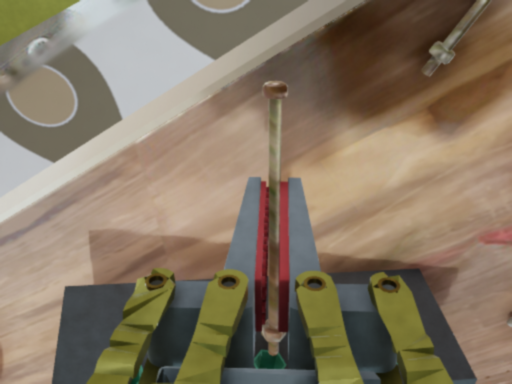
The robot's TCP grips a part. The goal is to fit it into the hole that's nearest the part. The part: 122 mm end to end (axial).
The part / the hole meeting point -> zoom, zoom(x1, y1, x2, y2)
zoom(190, 244, 330, 384)
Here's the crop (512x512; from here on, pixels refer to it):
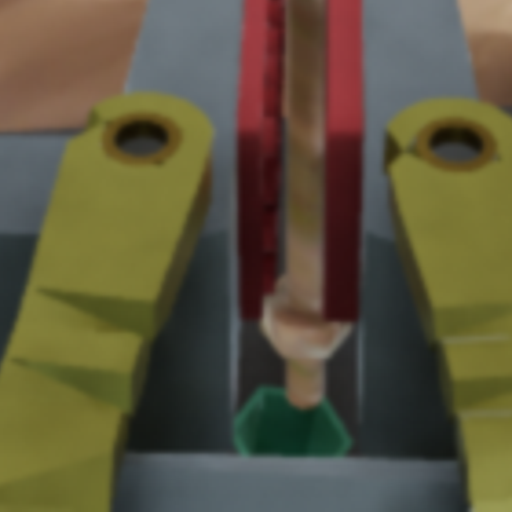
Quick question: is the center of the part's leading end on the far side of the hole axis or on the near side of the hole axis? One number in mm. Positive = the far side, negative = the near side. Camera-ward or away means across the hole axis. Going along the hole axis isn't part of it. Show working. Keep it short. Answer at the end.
Leading end at (305, 394), hole at (289, 435)
Gap along the axis ≈ 15.5 mm
Pushed straight in, it lands at (290, 469)
Its miss has a component of 32.4 px to the near side
Scale that way ≈ 6.79 px/mm
Offset = 32.4 / 6.79 = 4.8 mm
Final answer: -4.8
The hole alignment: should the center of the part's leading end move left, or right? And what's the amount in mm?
0.9 mm left
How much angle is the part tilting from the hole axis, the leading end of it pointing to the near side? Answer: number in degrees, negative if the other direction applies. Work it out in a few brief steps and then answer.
If it were straight, the part would be seen about 36° from end-on
It's seen about 46° from end-on
Its back end leans 46 - 36 = 10° to the far side, so its leading end points to the near side
Final answer: +10
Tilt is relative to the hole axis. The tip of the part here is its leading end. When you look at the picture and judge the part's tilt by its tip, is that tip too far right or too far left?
The tip is too far right.
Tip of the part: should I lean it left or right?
Left.
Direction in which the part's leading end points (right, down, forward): [0.01, 0.88, 0.47]
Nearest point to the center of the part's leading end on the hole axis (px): (304, 361)
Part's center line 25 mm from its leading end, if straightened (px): (331, 261)
